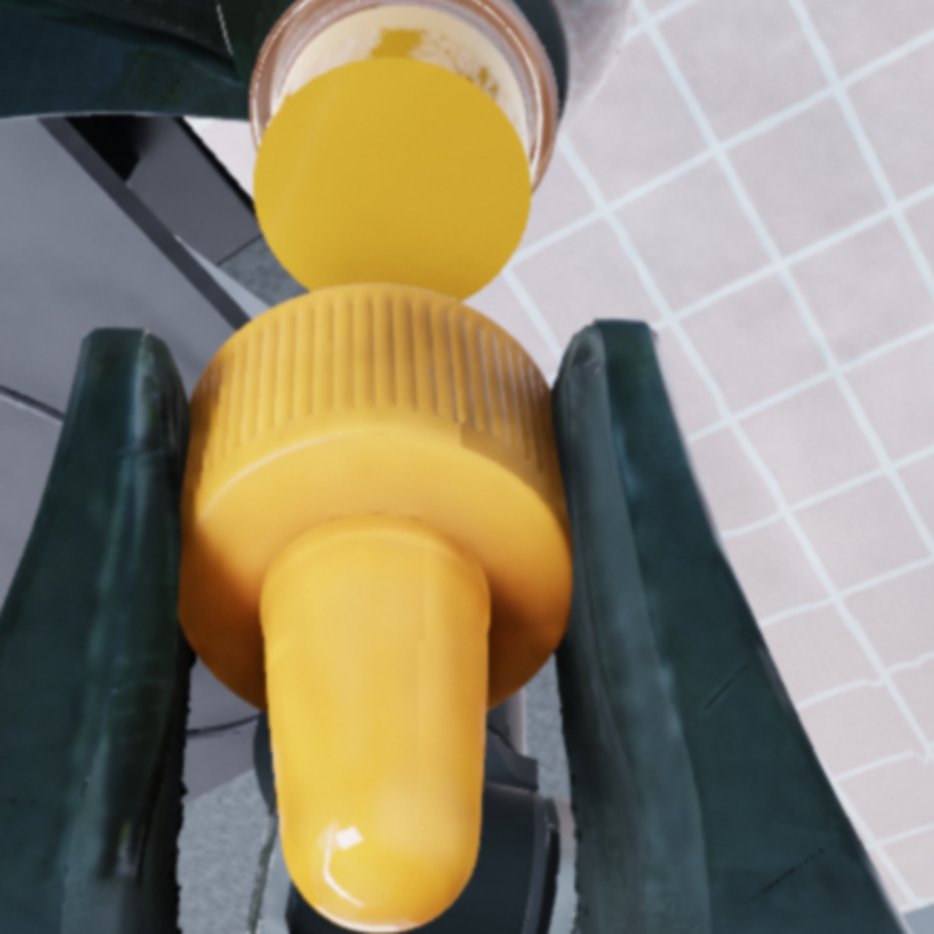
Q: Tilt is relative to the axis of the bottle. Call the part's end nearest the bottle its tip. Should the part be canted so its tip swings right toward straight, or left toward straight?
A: Right
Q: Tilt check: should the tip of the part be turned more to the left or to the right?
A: right
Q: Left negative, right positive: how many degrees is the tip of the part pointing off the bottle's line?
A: -5.0°
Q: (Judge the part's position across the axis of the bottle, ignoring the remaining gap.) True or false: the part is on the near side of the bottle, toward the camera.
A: False
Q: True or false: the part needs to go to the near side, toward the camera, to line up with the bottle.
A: True
